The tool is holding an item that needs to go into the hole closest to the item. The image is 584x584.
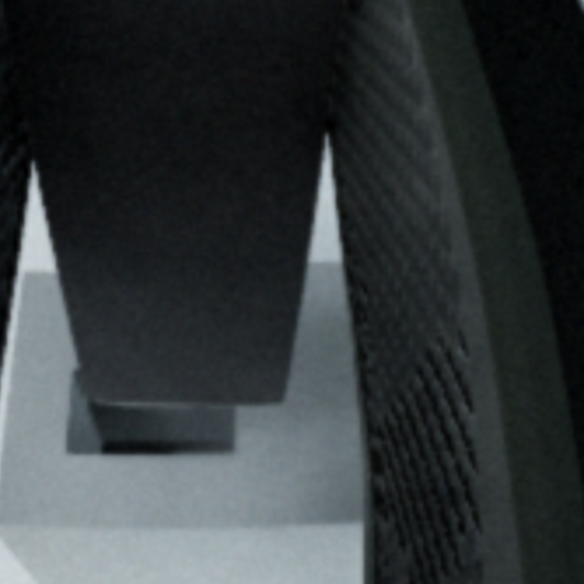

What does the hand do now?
Tilt the item's tail end 4° left, pivoting on its leading end. Move the item 4.8 mm left and 6.5 mm away from the camera. Then push it straight in.
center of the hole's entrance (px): [151, 410]
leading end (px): [187, 386]
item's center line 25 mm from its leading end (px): [184, 268]
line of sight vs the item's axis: 25°
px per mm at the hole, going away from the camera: 7.1
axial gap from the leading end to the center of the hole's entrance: 17.8 mm
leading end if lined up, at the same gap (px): [133, 346]
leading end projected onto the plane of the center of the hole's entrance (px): [200, 446]
